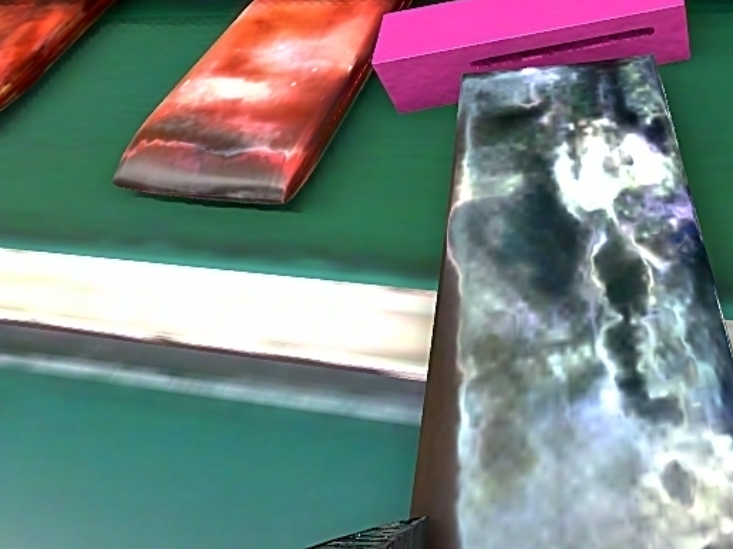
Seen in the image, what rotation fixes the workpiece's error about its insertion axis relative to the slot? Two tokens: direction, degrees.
anticlockwise 7

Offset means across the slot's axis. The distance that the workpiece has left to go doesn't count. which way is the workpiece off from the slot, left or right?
left

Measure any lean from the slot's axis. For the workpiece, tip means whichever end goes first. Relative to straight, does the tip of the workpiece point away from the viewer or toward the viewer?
away

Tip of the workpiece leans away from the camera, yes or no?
Yes

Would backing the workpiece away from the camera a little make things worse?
No
